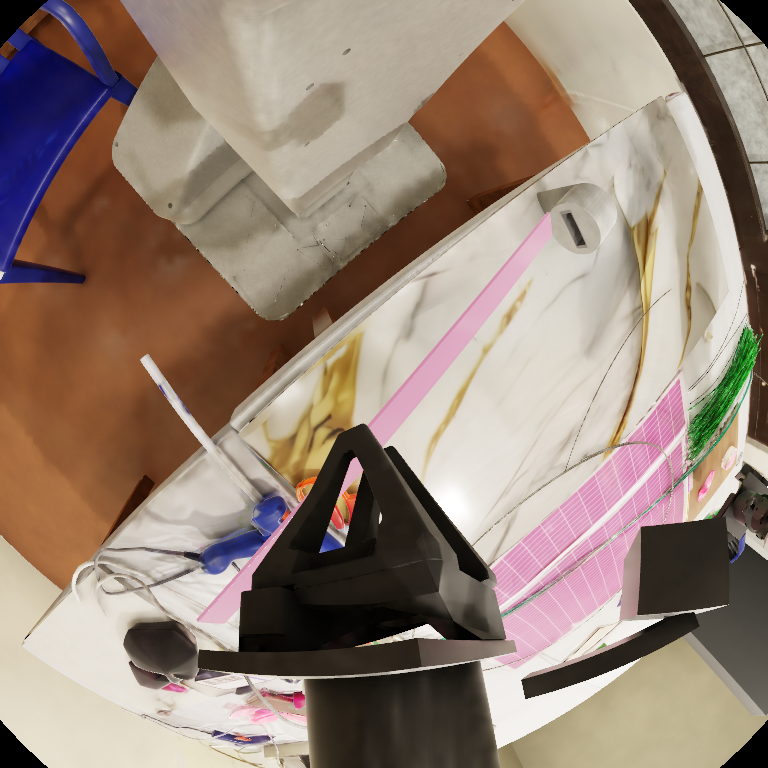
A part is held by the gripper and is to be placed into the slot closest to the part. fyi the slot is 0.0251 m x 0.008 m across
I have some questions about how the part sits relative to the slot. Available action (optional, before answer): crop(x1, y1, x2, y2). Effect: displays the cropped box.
crop(470, 160, 600, 290)
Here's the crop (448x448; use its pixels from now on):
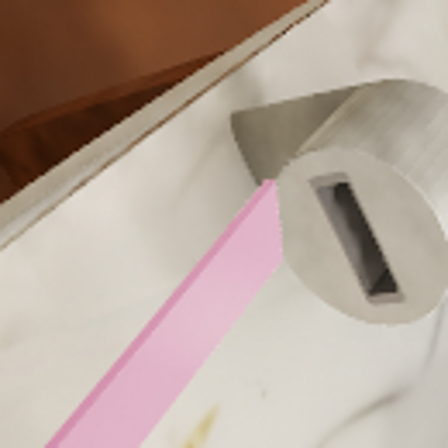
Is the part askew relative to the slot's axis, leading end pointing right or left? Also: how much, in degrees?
Left, 3°
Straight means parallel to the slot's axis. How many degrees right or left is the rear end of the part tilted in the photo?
3° right.
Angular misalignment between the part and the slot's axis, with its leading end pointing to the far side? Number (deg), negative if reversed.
2
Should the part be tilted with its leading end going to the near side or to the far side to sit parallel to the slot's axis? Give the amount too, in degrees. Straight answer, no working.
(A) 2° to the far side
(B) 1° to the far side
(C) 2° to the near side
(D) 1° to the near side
C
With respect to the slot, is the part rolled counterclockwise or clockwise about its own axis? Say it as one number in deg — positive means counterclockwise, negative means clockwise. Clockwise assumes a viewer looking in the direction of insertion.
-26
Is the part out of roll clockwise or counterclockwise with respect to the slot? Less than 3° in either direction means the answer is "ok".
Clockwise
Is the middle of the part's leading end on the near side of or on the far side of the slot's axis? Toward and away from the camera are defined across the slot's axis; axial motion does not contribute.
Far side
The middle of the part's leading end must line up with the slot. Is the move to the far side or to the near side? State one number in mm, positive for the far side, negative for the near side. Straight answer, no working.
-6.5
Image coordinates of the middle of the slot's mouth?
[358, 240]
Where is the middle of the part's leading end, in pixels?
[275, 218]
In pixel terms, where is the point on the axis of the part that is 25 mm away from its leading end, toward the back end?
[225, 282]
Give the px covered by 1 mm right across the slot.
5.1
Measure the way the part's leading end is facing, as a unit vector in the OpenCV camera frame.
[0.64, -0.73, 0.23]
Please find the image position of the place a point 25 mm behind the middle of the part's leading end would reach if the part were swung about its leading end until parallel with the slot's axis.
[218, 281]
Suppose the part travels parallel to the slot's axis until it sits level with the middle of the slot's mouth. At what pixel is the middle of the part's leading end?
[286, 207]
